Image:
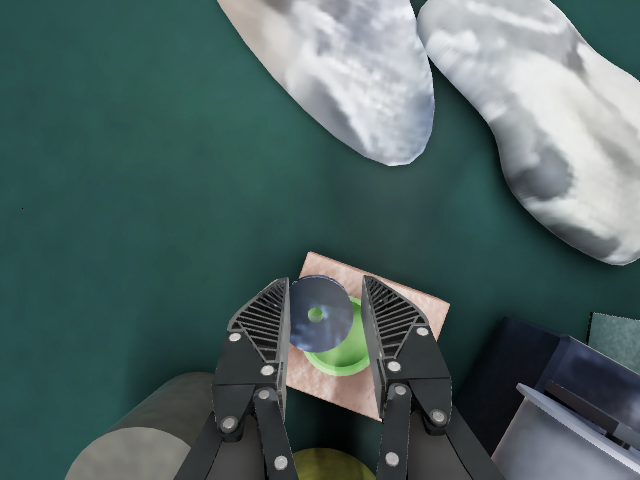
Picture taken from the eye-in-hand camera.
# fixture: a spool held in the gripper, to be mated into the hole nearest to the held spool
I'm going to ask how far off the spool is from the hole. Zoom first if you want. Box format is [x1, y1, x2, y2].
[190, 230, 430, 470]
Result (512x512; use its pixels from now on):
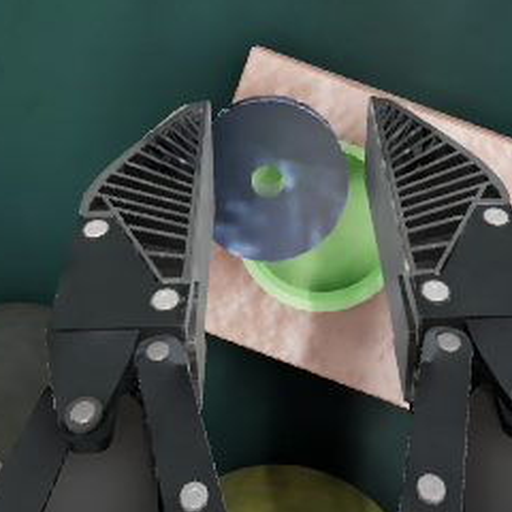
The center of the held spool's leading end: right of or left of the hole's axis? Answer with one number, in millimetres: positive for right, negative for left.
-14.0
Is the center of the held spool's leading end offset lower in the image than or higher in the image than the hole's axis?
higher
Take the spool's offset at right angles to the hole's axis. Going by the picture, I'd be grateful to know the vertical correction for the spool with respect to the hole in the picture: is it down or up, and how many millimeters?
Down, 17.5 mm
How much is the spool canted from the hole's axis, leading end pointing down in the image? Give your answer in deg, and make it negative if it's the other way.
-2
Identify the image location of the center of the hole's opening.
(320, 224)
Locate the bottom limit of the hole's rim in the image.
(321, 302)
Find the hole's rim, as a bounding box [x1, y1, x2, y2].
[244, 148, 397, 301]
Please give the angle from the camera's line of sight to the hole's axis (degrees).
13 degrees
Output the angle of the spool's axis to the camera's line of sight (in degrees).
12 degrees
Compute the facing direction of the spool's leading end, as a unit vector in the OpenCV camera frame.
[0.02, -0.02, 1.00]
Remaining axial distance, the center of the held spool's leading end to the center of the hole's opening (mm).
Unclear when looking along the axis: about 0 to 17 mm. A look from the side would help.
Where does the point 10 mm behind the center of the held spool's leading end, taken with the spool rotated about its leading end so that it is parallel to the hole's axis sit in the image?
(267, 176)
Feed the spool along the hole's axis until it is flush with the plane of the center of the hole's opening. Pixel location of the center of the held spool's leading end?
(271, 162)
